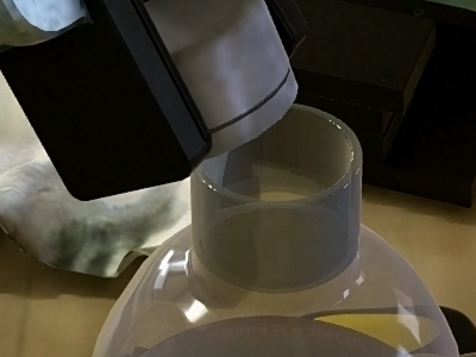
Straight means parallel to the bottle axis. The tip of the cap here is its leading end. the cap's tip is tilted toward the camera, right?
yes
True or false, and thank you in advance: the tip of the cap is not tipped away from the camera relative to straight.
True
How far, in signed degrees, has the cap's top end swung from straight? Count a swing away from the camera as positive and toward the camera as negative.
+11°
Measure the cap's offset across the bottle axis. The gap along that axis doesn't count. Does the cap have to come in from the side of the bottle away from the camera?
No
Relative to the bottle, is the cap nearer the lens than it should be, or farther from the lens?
Nearer
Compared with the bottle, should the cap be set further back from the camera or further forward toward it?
Further back
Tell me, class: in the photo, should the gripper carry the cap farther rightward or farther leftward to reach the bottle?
It should carry it farther rightward.
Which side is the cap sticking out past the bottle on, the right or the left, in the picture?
left
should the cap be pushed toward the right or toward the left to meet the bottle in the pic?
toward the right
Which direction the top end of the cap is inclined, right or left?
It is inclined to the left.
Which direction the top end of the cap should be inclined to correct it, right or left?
It should be inclined to the right.
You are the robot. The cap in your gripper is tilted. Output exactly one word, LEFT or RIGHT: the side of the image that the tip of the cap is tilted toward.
RIGHT
